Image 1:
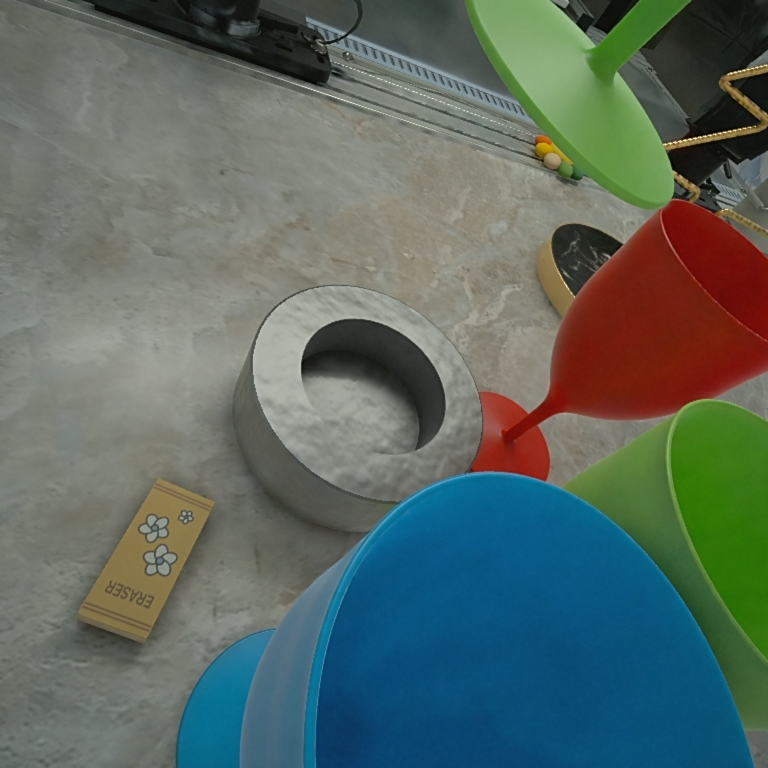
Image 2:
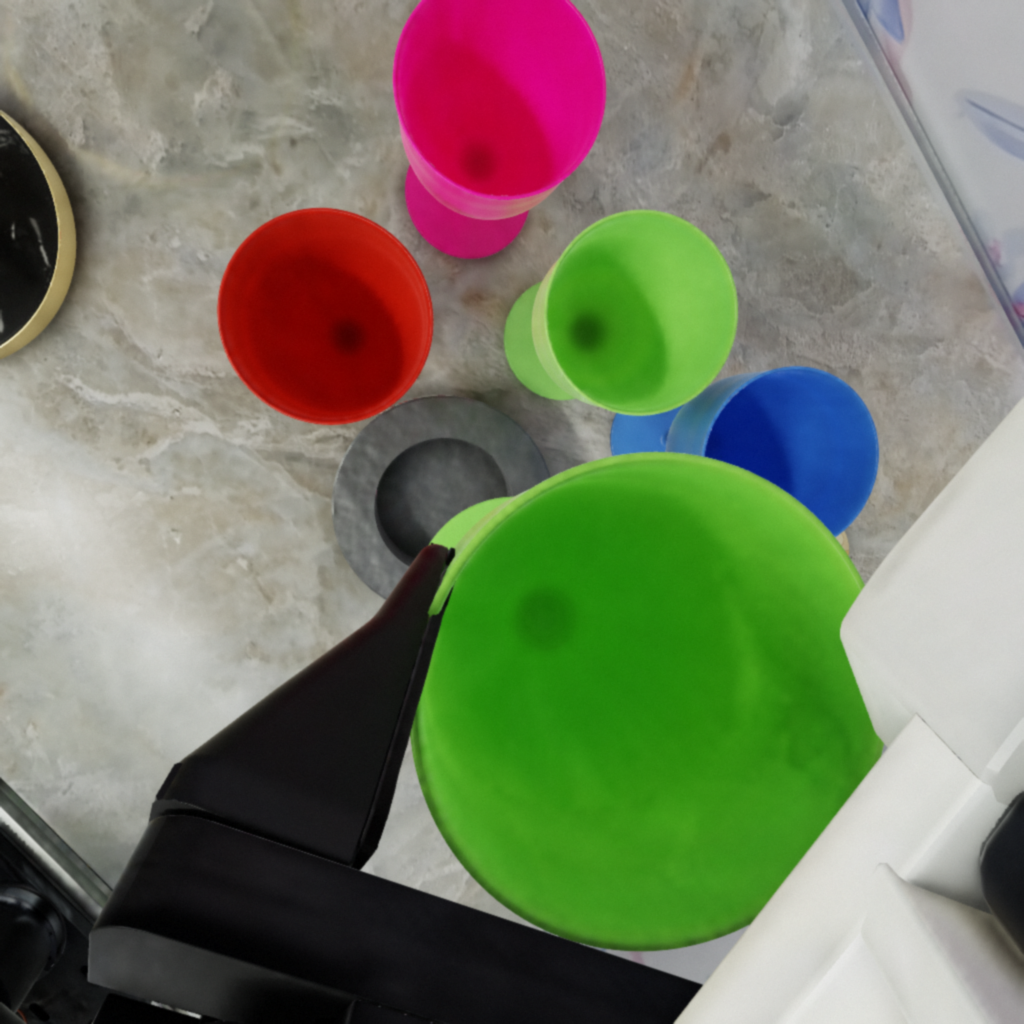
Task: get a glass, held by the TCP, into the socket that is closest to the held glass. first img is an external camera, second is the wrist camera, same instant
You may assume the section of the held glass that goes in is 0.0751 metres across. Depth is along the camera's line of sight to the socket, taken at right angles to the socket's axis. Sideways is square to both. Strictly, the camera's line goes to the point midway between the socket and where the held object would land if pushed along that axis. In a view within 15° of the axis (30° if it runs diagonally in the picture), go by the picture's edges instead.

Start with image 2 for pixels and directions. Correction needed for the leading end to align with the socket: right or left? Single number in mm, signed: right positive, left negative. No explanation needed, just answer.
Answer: -18.4
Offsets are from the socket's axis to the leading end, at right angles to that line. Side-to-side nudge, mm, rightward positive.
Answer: -18.4 mm
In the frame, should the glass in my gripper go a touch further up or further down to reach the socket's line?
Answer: up
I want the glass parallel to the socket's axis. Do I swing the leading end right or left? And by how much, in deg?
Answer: right, 1 deg
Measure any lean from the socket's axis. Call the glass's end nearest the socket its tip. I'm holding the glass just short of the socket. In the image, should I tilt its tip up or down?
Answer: Up
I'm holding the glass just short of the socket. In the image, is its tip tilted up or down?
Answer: Down
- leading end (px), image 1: [575, 90]
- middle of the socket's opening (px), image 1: [377, 382]
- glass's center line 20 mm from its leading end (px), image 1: [646, 18]
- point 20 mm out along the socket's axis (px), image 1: [394, 360]
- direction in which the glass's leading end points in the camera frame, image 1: [-0.55, 0.41, 0.73]
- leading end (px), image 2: [513, 595]
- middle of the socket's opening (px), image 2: [445, 507]
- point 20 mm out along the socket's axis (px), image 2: [446, 513]
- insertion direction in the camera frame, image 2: [-0.13, -0.16, 0.98]
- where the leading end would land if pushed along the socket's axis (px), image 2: [476, 522]
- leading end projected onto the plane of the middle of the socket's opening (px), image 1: [347, 396]
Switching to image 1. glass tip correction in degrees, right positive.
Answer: 9
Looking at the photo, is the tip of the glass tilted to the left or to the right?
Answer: To the left.
